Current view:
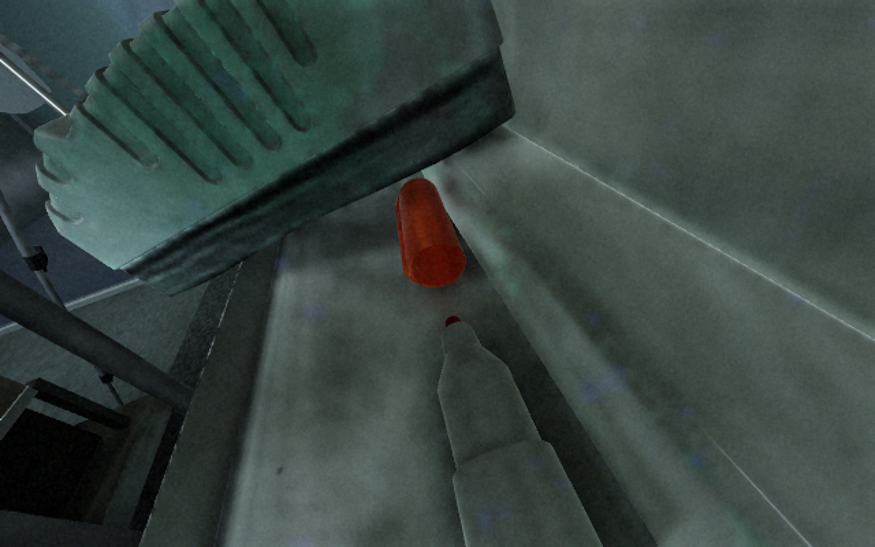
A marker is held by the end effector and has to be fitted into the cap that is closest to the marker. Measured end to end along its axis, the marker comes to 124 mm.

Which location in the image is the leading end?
(451, 318)

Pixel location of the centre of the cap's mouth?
(437, 265)

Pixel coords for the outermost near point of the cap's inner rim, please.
(431, 245)

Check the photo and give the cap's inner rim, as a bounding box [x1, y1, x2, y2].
[411, 244, 462, 285]

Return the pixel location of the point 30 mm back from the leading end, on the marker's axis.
(502, 464)

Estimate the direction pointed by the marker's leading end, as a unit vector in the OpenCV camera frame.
[-0.22, -0.63, 0.75]

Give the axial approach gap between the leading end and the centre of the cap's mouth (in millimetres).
18.8 mm

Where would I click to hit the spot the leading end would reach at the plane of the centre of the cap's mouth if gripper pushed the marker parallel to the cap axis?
(437, 267)

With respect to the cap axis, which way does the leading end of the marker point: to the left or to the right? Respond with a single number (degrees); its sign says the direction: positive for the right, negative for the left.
-3

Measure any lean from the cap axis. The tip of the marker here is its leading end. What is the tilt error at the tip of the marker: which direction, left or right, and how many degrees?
Left, 3°
